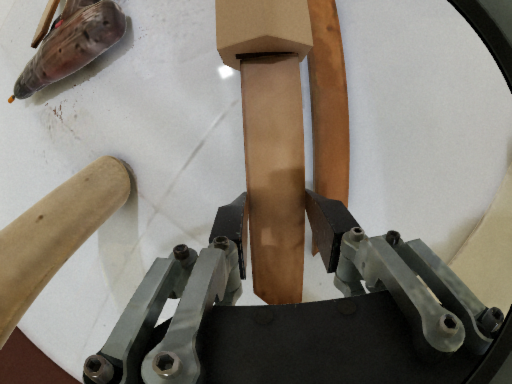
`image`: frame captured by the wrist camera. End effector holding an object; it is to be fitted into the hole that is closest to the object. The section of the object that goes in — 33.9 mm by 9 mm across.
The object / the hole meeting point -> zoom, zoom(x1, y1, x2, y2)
zoom(160, 10, 400, 250)
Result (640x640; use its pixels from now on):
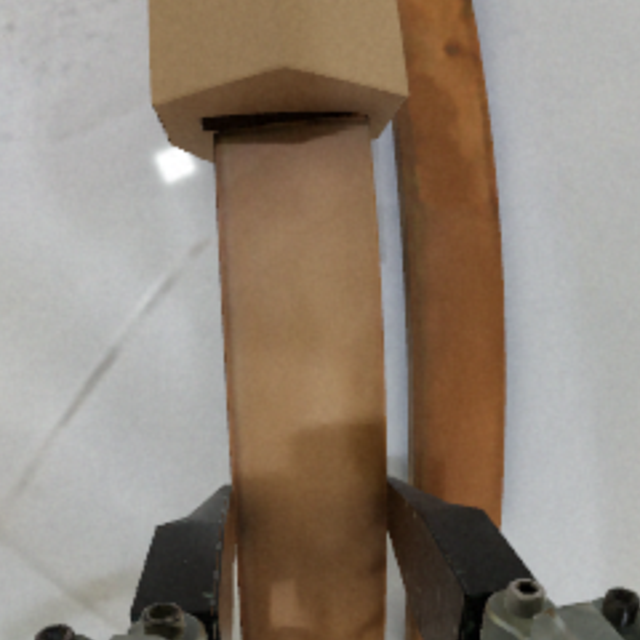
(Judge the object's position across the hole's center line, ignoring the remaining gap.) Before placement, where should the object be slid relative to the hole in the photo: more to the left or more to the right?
It should be slid more to the left.
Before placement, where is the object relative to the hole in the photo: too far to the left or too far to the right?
It's too far to the right.
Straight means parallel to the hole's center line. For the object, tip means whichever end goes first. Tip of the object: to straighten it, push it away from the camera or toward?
Toward
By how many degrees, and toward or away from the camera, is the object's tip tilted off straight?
3 degrees, away from the camera.
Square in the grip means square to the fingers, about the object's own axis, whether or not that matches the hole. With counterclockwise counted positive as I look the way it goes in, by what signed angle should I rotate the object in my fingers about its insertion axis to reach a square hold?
-9°
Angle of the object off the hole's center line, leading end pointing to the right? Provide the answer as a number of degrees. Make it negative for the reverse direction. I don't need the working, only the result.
0
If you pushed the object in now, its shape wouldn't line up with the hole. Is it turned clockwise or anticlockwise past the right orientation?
It's turned anticlockwise past it.
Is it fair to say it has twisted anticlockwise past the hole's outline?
Yes
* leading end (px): x=291, y=125
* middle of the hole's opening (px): x=278, y=119
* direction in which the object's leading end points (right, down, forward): [-0.05, -0.98, -0.21]
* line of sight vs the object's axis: 68 degrees
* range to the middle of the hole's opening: 14.1 cm
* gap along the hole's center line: 2 mm
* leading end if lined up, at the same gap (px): x=279, y=126
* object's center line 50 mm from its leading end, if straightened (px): x=306, y=343
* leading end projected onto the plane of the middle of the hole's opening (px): x=291, y=119
